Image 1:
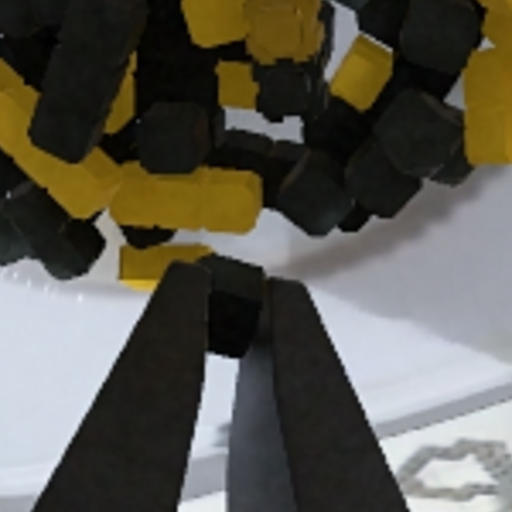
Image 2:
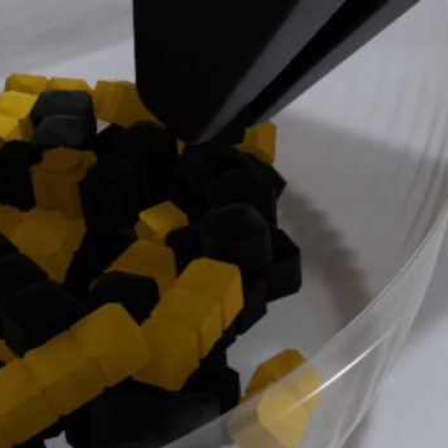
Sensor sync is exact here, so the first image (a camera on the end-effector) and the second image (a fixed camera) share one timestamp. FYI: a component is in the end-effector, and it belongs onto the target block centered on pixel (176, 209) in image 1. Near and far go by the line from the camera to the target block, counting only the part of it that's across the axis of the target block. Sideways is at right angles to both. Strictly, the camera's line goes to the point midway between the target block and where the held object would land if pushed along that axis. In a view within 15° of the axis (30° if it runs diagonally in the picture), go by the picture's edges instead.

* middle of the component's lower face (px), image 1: (223, 288)
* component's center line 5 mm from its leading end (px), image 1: (224, 317)
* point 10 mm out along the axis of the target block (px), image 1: (154, 245)
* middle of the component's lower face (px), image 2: (205, 134)
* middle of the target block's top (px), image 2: (184, 301)
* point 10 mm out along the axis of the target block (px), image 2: (176, 239)
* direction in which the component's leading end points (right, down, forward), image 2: [-0.14, 0.85, 0.51]
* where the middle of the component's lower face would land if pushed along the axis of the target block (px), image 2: (217, 253)
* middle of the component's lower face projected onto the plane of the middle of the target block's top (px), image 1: (255, 211)

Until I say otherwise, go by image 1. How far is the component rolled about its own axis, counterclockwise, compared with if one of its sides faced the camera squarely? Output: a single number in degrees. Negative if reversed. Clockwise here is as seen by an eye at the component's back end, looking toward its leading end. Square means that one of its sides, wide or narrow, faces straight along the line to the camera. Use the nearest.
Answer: -23

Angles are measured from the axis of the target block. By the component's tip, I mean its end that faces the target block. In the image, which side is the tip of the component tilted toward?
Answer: Left

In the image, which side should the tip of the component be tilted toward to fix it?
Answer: Right

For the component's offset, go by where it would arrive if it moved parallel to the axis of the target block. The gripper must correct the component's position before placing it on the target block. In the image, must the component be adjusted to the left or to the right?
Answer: To the left

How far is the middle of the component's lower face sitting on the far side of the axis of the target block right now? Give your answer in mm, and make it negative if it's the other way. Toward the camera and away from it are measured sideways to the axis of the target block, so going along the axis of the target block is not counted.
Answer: -5

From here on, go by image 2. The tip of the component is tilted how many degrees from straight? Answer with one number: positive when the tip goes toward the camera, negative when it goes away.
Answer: +10°

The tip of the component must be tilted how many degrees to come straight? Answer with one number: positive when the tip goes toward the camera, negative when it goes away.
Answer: -10°

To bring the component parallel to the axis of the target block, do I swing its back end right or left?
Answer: left
